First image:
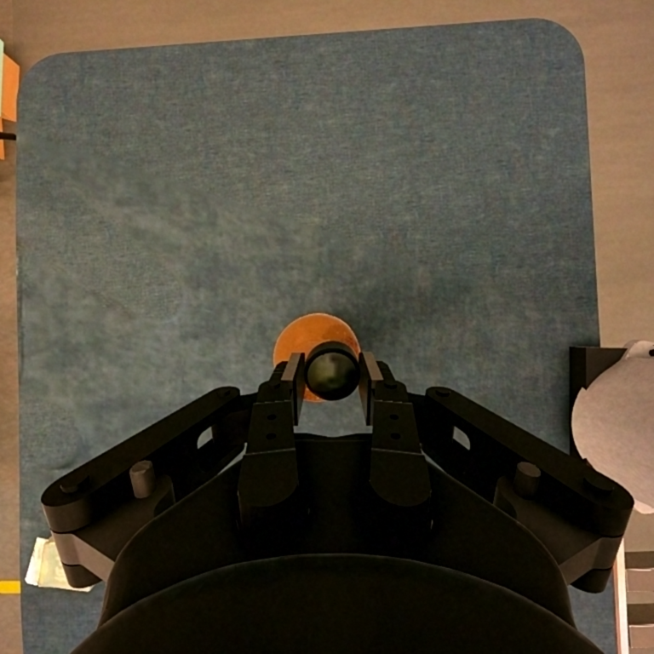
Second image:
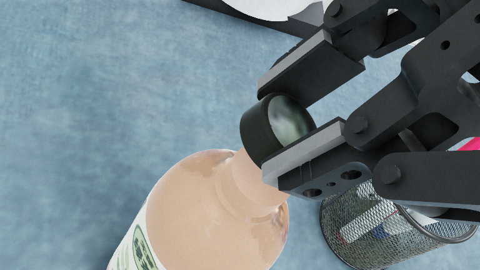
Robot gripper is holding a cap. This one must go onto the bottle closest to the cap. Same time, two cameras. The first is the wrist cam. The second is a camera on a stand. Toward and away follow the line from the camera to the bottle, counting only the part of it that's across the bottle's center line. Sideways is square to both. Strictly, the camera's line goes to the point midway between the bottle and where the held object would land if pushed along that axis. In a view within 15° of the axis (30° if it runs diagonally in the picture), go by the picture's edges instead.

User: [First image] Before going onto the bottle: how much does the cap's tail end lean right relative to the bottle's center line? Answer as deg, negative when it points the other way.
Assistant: 0

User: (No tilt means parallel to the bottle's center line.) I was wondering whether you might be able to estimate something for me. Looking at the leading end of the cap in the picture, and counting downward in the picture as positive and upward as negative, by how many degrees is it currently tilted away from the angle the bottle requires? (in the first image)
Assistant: -16°

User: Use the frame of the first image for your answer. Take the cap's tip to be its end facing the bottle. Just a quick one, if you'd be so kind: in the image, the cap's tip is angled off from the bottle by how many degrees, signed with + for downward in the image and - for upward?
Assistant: -16°
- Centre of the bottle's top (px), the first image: [312, 364]
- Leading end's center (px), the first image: [332, 365]
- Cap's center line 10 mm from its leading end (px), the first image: [331, 372]
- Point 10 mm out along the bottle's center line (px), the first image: [311, 365]
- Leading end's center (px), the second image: [268, 142]
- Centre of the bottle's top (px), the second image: [263, 173]
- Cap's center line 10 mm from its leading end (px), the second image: [285, 131]
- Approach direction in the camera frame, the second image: [-0.39, 0.49, 0.78]
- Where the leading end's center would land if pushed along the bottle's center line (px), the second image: [262, 148]
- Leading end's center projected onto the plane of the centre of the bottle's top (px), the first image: [332, 364]
